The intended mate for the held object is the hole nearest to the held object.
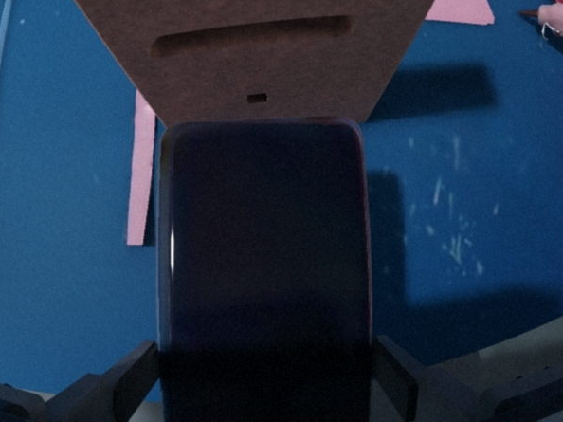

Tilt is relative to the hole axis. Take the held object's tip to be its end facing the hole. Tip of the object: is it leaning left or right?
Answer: Right.

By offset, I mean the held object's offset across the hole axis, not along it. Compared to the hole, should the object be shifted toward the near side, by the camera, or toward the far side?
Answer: Toward the near side, 13 mm.

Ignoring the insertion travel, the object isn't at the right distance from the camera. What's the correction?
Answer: Bring it closer to the camera.
